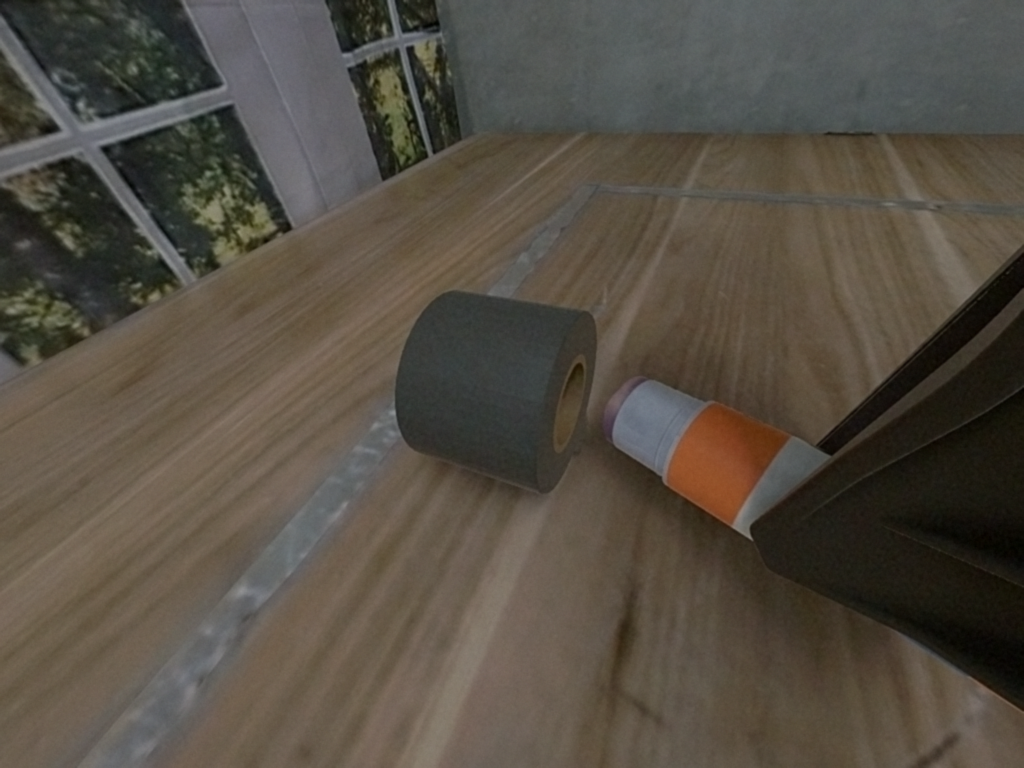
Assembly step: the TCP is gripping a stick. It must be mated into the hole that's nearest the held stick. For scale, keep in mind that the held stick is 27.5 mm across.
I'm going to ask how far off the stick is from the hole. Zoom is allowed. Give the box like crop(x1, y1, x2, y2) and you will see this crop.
crop(480, 240, 850, 610)
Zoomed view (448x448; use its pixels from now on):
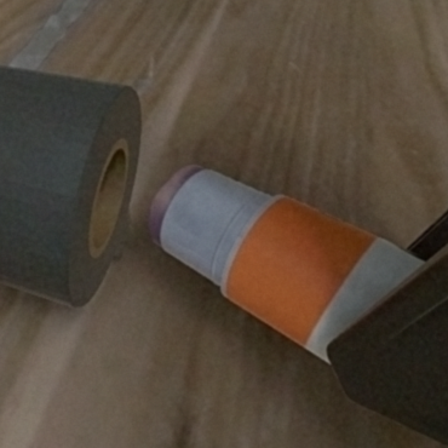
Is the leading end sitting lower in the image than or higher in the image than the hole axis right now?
higher
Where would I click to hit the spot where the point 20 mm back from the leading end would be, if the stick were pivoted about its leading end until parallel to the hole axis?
[251, 221]
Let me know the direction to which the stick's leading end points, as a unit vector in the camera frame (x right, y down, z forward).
[-0.63, -0.40, 0.66]
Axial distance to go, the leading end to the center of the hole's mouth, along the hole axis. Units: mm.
16.2 mm
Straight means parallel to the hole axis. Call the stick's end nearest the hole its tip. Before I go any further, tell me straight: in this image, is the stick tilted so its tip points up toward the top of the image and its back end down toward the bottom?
Yes
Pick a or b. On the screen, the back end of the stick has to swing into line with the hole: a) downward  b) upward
b
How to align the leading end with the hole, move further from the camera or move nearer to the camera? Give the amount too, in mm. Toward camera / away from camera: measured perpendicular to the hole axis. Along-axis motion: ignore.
1.9 mm nearer
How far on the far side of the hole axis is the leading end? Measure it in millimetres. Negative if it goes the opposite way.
1.9
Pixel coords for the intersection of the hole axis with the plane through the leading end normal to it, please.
[168, 213]
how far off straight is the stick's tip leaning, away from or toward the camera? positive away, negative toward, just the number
+22°
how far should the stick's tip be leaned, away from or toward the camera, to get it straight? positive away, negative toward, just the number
-22°
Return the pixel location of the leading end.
[172, 202]
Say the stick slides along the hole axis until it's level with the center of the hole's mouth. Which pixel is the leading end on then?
[114, 188]
